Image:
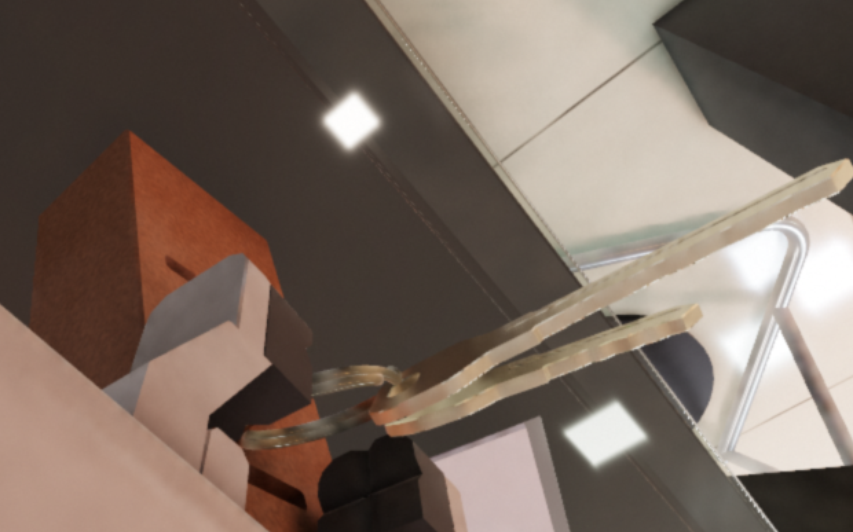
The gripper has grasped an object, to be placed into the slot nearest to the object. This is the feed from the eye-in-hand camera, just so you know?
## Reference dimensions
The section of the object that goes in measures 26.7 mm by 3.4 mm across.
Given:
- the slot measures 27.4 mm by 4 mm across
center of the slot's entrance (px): [251, 474]
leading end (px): [245, 441]
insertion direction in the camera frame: [-0.73, 0.57, 0.36]
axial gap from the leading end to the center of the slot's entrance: 2 mm
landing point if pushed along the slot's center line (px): [234, 448]
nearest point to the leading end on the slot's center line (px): [261, 467]

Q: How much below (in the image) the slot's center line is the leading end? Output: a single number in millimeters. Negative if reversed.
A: -5

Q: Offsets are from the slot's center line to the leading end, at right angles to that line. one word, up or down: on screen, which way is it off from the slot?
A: up

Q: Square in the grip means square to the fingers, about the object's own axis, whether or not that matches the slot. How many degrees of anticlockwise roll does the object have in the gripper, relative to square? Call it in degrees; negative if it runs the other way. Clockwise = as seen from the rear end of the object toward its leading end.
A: 34

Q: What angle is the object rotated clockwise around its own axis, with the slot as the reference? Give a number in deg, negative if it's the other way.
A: -21

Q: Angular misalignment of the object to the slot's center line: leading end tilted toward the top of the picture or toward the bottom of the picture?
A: up

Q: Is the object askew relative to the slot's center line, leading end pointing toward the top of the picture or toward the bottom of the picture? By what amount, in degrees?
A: up, 9 degrees

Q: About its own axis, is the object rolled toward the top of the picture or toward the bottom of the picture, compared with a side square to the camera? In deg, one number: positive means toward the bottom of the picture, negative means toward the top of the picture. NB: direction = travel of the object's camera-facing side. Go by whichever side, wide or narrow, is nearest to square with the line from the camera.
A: -16
